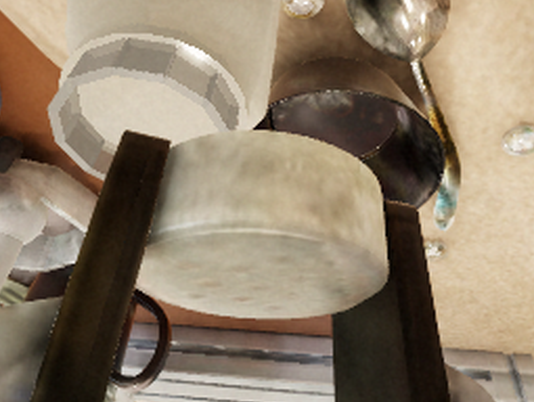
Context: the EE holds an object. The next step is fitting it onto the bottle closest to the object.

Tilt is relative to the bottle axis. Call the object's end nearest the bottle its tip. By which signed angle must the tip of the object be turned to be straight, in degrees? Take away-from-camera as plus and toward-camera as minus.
+9°
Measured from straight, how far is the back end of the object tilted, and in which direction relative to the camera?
9°, away from the camera
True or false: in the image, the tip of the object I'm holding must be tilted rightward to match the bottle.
True
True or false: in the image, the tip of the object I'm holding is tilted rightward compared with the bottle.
False
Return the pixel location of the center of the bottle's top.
(142, 140)
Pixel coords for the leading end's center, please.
(262, 193)
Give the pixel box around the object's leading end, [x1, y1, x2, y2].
[145, 126, 381, 238]
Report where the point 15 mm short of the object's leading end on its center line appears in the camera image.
(255, 280)
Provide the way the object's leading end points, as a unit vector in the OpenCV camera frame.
[0.04, -0.77, 0.63]
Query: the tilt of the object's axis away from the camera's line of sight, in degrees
62 degrees
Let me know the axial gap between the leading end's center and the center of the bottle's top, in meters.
0.0096 m
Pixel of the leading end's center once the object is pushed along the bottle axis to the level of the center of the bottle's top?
(267, 152)
